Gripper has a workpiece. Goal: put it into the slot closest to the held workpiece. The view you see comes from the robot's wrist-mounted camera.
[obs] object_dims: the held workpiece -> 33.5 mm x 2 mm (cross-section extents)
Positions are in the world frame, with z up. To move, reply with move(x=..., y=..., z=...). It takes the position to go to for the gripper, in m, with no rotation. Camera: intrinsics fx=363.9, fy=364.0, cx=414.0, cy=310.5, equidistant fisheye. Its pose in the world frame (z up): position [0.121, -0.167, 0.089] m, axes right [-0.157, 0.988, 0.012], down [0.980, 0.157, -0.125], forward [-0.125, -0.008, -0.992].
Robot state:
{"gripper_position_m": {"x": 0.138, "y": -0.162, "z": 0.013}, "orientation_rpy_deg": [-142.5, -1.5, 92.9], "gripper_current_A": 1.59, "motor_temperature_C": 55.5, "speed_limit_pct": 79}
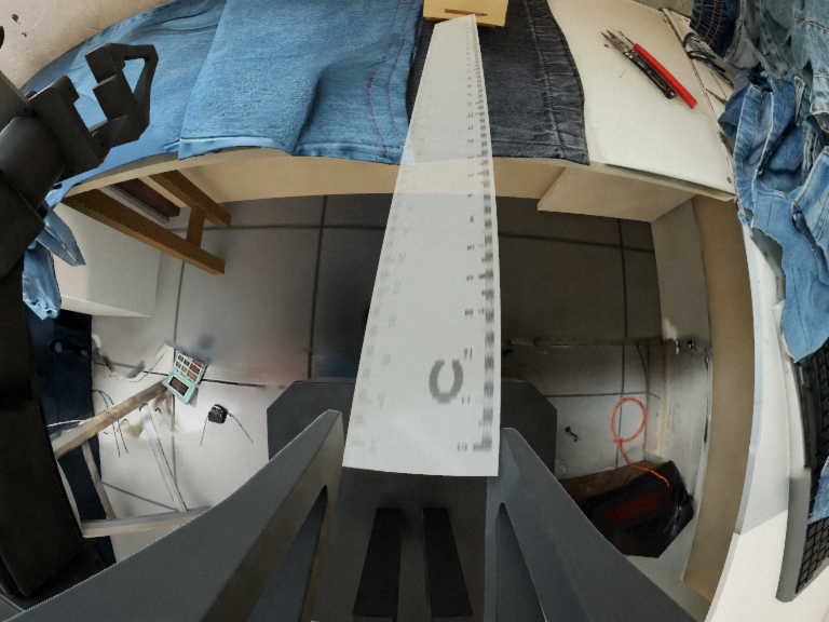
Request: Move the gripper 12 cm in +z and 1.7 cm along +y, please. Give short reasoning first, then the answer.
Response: Now at {"x": 0.138, "y": -0.162, "z": 0.013}
Move by {"x": 0.000, "y": 0.017, "z": 0.120}
x: 0.138 + 0.000 = 0.138
y: -0.162 + 0.017 = -0.145
z: 0.013 + 0.120 = 0.133
Answer: move(x=0.138, y=-0.145, z=0.133)

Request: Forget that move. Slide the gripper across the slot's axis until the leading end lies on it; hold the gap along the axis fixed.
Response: move(x=0.134, y=-0.154, z=0.019)
